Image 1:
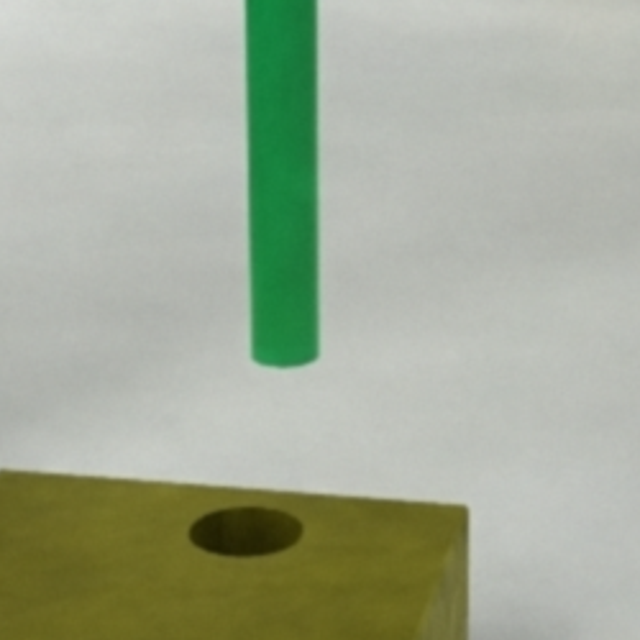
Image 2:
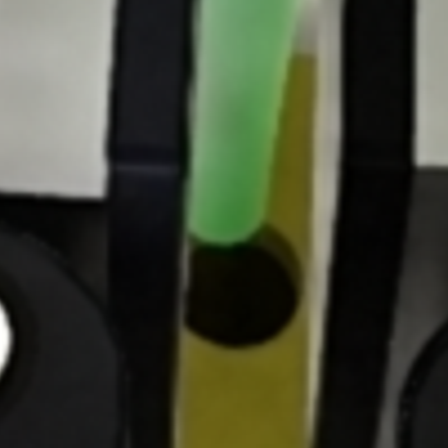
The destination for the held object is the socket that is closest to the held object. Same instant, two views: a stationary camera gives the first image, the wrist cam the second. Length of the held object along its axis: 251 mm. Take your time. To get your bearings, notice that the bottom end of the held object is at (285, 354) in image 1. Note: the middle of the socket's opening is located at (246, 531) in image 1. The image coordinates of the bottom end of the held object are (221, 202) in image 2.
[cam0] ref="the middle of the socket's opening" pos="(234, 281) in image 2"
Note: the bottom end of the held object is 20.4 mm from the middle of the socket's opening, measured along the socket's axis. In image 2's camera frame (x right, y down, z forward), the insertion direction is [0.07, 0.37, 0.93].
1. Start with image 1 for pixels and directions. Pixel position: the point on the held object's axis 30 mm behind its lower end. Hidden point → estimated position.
(281, 83)
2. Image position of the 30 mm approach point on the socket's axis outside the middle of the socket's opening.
(240, 273)
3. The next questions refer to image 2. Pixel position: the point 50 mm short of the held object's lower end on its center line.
(235, 106)
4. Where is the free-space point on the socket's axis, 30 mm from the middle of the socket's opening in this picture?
(239, 238)
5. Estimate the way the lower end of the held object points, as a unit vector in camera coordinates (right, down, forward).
[0.06, 0.37, 0.93]
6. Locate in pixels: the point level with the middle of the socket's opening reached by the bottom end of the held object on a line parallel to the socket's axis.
(219, 232)
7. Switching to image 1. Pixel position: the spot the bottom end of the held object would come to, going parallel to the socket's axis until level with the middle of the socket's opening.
(288, 526)
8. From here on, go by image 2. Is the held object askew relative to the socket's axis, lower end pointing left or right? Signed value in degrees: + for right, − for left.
-0.5
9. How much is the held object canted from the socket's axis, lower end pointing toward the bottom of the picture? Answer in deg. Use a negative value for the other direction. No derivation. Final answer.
0.0
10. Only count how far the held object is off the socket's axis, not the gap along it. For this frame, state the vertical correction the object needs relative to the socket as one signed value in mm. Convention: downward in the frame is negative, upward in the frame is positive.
-4.6 mm
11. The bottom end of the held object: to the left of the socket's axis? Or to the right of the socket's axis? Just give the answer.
left
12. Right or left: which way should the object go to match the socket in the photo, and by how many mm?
Right, 1.3 mm
